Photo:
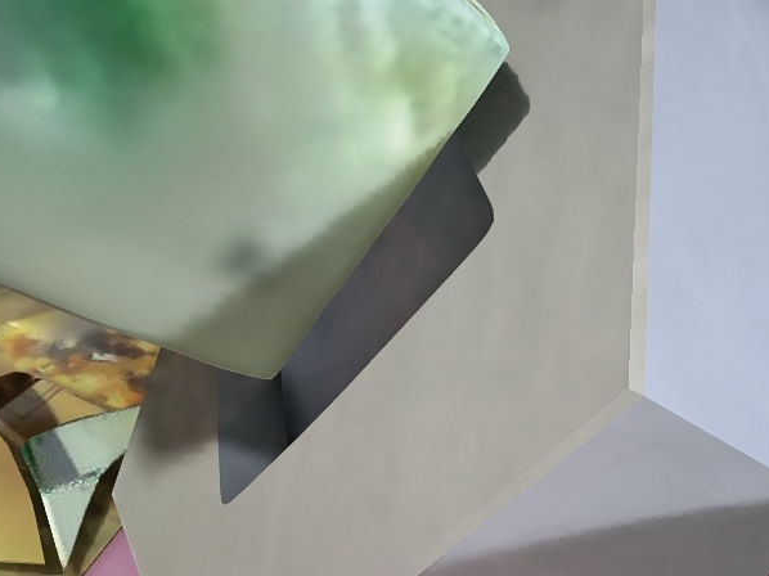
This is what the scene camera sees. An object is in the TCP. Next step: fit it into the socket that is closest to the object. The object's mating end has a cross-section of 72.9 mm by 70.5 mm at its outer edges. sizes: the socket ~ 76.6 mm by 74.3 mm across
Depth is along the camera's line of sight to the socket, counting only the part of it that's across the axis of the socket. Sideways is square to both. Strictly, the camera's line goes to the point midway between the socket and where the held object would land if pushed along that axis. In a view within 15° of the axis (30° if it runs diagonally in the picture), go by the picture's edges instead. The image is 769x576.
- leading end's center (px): [353, 142]
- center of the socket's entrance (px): [318, 251]
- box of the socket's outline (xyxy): [216, 24, 503, 520]
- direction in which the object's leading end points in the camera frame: [0.80, 0.38, 0.47]
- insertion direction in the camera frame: [0.76, 0.40, 0.52]
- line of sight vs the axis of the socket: 65.9°
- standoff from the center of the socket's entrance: 6 mm
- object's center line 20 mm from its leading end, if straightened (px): [262, 83]
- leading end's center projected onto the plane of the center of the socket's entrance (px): [376, 157]
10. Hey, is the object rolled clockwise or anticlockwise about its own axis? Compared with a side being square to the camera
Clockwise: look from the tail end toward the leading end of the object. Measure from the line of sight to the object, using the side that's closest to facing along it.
clockwise
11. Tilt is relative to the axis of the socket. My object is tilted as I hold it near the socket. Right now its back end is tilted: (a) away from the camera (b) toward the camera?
a
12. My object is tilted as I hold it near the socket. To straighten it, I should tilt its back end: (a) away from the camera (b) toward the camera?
b
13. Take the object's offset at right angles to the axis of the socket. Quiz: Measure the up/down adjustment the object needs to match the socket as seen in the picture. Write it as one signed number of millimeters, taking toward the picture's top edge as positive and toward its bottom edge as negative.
-21 mm
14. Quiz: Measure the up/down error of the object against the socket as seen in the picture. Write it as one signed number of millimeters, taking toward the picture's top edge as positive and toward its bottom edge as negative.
+21 mm
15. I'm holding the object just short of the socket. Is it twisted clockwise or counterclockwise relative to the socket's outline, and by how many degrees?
Counterclockwise, 3.0 degrees.
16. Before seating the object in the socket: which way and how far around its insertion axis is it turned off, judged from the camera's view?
counterclockwise 3.0°
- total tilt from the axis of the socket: 4.0°
